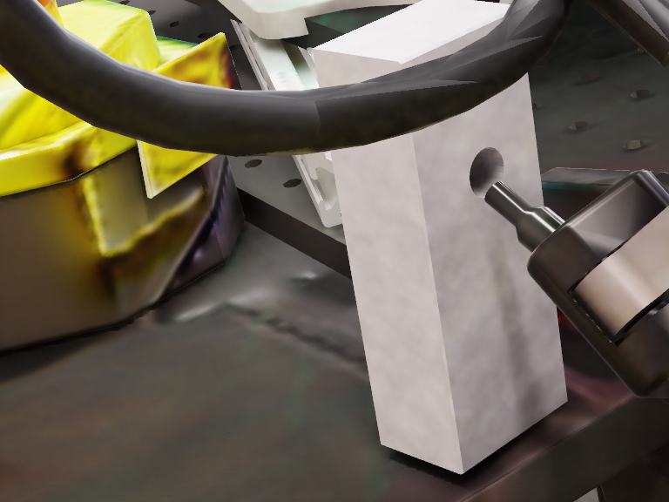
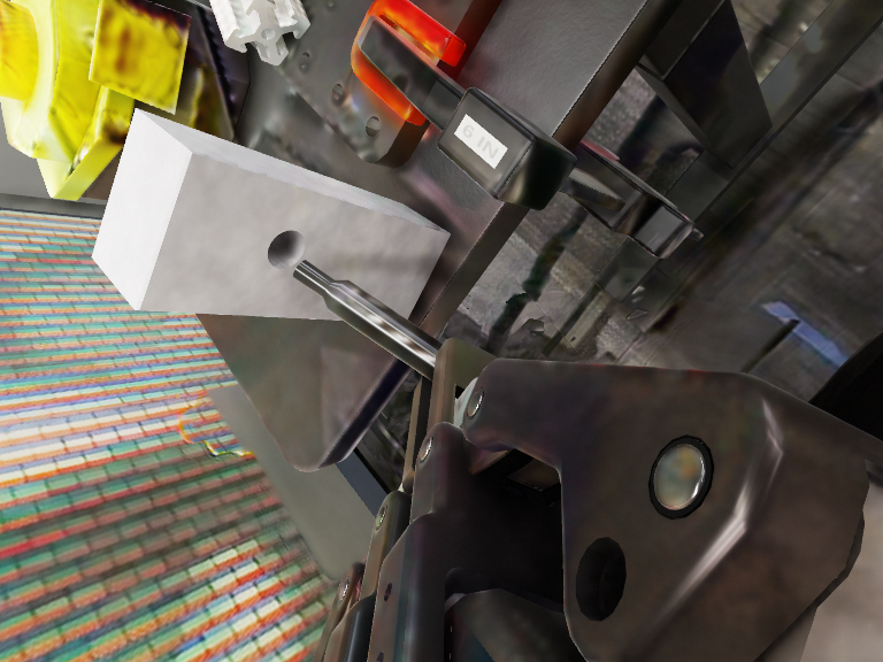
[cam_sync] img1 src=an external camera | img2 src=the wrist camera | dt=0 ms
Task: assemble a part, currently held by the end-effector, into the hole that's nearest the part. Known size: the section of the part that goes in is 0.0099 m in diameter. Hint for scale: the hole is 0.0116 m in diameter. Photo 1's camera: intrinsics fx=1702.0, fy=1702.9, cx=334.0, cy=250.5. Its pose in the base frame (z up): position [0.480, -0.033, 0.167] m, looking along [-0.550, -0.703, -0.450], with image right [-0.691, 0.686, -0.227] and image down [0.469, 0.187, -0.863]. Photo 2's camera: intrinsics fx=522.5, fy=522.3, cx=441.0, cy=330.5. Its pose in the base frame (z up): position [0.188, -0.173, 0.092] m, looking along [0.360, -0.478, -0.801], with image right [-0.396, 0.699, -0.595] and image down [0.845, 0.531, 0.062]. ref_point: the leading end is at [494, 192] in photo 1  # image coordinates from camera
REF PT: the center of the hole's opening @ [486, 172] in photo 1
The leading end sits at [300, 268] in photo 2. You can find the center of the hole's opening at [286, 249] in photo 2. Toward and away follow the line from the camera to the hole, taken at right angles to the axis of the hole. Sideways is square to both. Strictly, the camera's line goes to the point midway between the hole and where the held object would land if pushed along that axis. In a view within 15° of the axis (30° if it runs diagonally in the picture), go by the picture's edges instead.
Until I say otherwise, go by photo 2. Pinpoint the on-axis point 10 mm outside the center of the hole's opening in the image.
[308, 267]

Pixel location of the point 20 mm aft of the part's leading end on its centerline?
[359, 309]

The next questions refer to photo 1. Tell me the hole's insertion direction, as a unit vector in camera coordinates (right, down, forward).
[-0.69, -0.19, 0.70]

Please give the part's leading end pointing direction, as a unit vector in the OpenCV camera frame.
[-0.63, -0.58, 0.52]

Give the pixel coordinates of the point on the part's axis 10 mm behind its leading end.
[525, 218]

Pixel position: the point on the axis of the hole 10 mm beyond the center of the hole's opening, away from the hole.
[520, 179]

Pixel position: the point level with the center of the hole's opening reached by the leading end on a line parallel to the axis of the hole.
[479, 189]

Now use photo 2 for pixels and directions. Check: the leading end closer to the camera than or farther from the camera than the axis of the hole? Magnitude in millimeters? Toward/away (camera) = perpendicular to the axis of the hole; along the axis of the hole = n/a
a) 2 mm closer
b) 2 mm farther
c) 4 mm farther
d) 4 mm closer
c

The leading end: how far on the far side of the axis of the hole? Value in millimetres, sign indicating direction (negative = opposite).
4

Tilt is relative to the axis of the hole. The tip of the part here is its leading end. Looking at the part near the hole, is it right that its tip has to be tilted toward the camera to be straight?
No

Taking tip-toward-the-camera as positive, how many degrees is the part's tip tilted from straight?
24.8 degrees

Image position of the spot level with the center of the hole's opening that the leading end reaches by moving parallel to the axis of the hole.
[290, 261]

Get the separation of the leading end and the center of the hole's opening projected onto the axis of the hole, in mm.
5

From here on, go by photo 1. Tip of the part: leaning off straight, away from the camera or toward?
Toward

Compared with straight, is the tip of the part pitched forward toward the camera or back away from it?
The tip is pitched forward toward the camera.
